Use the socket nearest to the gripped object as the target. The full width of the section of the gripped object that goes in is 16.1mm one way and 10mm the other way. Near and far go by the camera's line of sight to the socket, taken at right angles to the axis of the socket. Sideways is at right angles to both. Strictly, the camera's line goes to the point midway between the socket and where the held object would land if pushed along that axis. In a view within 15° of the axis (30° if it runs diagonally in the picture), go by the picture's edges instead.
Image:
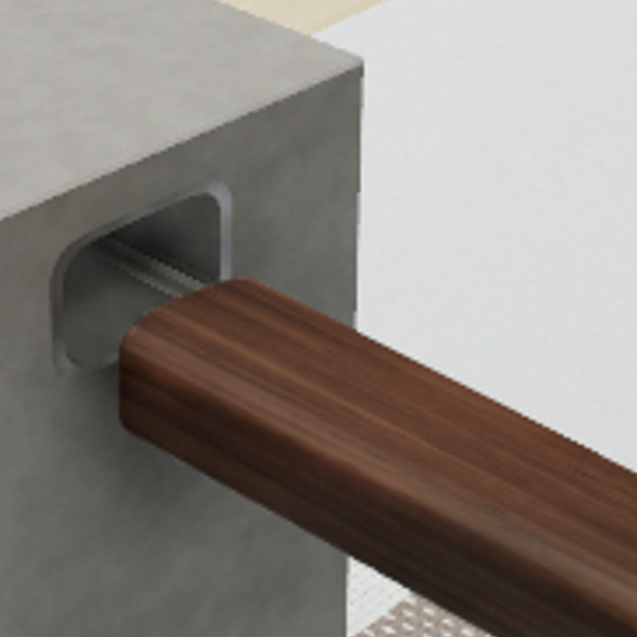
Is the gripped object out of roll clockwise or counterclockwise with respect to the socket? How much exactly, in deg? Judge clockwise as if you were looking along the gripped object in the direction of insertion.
clockwise, 1.3°
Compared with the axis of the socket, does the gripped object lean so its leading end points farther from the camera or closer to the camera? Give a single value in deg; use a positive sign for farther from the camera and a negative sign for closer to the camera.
0.0
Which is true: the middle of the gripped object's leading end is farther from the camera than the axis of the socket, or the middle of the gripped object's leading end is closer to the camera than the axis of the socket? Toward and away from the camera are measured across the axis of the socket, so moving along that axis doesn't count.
farther
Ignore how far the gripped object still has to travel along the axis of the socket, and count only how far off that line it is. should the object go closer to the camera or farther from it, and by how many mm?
closer to the camera, 4 mm
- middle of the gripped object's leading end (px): (171, 343)
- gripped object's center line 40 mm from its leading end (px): (567, 556)
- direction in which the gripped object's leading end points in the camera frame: [-0.66, -0.30, 0.69]
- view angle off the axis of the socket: 50.3°
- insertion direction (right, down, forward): [-0.66, -0.30, 0.69]
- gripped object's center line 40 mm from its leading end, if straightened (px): (567, 557)
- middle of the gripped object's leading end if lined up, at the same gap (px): (168, 290)
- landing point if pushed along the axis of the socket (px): (148, 330)
